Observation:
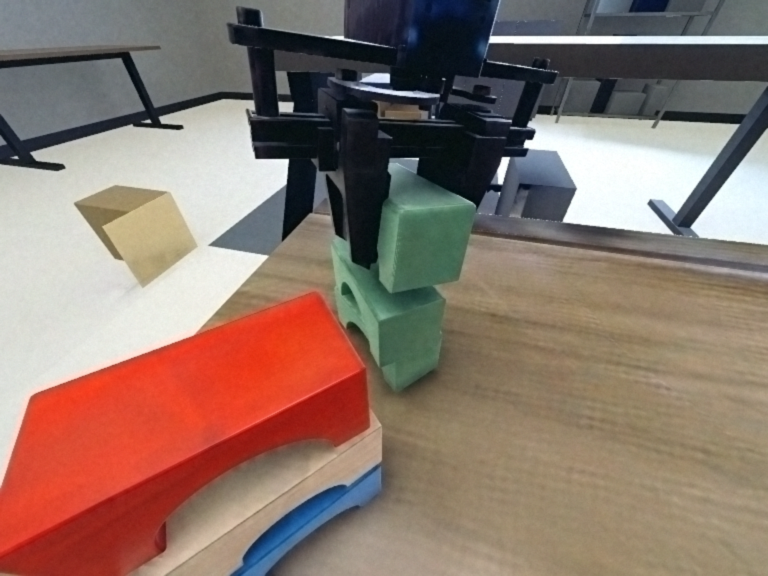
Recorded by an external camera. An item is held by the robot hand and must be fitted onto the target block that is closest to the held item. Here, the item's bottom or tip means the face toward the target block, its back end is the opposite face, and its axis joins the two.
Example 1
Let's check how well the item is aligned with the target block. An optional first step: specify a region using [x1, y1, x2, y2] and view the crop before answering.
[250, 110, 510, 370]
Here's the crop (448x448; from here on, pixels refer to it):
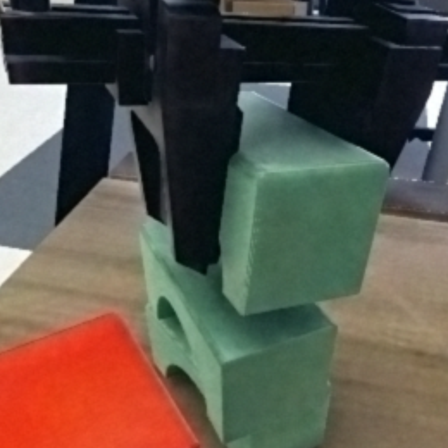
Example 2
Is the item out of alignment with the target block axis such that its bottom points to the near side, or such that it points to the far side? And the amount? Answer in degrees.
7.2° to the near side
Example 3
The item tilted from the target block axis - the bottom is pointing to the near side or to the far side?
near side
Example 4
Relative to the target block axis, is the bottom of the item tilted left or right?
left
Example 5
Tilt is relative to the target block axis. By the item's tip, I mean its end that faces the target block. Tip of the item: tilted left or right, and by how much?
Left by 3.7°
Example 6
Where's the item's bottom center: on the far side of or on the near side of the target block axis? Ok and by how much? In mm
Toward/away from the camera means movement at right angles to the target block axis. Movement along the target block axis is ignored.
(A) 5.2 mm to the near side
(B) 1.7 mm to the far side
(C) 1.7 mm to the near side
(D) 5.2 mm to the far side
B
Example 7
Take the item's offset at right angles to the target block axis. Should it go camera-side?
Yes.
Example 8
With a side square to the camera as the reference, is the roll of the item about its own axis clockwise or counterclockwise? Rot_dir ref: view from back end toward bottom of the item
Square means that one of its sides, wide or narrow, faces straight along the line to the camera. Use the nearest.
counterclockwise
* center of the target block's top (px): (227, 268)
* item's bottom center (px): (244, 243)
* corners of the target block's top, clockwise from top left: (139, 225), (232, 203), (339, 323), (221, 363)
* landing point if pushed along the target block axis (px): (243, 264)
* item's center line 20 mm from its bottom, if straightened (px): (245, 170)
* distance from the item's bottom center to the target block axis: 4.5 mm
